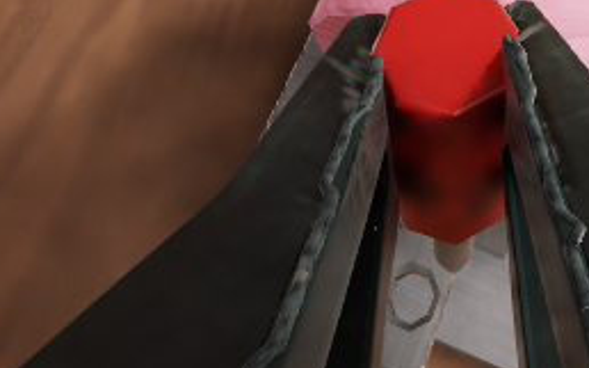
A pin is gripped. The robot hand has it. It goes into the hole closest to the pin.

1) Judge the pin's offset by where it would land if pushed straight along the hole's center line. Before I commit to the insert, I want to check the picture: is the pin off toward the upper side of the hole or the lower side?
It's off toward the upper side in the picture.
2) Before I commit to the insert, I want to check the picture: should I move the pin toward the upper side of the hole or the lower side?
Move it toward the lower side in the picture.
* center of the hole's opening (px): [410, 295]
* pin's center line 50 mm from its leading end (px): [449, 81]
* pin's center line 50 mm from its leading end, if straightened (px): [449, 223]
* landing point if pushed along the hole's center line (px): [454, 272]
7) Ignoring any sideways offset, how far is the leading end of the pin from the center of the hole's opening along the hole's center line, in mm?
Unclear from nearly end-on: roughly 2 to 18 mm. A look from the side would help.
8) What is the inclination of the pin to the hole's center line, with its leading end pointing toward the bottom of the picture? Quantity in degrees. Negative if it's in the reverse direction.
16.0
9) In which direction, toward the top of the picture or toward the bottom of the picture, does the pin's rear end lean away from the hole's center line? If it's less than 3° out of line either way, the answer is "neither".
up
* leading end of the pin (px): [453, 264]
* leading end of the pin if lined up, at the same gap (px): [404, 290]
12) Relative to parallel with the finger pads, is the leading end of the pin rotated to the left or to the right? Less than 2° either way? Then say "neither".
neither
